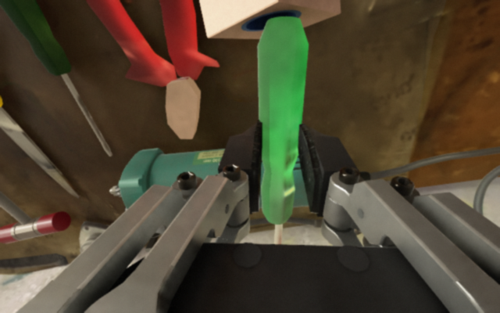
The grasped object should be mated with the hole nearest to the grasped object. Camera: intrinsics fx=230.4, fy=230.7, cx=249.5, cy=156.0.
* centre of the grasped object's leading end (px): (283, 20)
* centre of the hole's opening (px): (270, 21)
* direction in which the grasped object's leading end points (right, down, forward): [0.00, -0.95, -0.30]
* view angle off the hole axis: 77°
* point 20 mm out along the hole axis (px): (276, 62)
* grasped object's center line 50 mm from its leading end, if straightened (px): (296, 123)
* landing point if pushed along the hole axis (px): (282, 14)
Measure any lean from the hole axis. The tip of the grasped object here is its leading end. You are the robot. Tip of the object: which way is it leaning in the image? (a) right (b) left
a
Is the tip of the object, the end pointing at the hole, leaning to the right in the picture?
Yes
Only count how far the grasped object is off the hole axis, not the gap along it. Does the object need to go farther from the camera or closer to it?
Farther from the camera, by 8 mm.
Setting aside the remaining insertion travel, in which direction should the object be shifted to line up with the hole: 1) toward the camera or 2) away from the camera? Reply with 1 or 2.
2
